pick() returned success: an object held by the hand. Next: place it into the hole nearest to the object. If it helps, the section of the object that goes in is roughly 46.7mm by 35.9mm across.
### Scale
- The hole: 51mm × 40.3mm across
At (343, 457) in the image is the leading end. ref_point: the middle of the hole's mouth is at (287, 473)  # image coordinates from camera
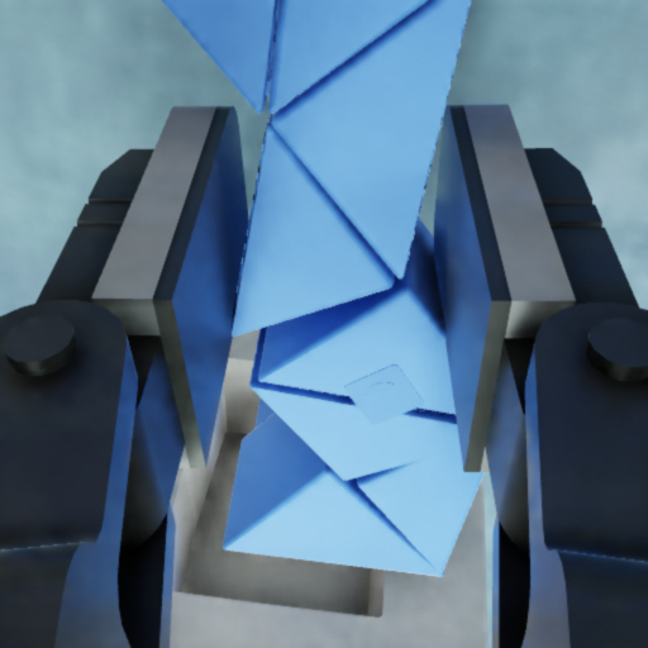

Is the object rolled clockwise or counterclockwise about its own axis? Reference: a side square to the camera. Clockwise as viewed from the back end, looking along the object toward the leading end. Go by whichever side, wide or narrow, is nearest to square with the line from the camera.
Counterclockwise
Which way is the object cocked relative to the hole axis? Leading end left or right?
Left
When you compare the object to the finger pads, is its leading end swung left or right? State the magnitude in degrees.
7.2° left
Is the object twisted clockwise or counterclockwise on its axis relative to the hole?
Counterclockwise
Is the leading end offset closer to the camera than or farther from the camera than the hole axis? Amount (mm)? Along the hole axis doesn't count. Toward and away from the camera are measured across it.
5 mm closer
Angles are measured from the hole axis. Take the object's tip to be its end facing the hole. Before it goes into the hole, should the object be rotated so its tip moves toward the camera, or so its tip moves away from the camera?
It should be rotated so its tip moves away from the camera.
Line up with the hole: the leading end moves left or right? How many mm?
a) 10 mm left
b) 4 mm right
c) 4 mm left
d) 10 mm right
a
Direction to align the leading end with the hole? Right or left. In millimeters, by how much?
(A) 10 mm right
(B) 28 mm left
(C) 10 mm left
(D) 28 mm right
C
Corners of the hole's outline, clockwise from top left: (210, 355), (395, 378), (382, 618), (153, 589)
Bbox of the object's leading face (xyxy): [231, 362, 447, 581]
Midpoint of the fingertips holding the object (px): (339, 205)
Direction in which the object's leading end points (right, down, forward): [-0.11, 0.80, 0.59]
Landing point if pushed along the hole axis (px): (336, 501)
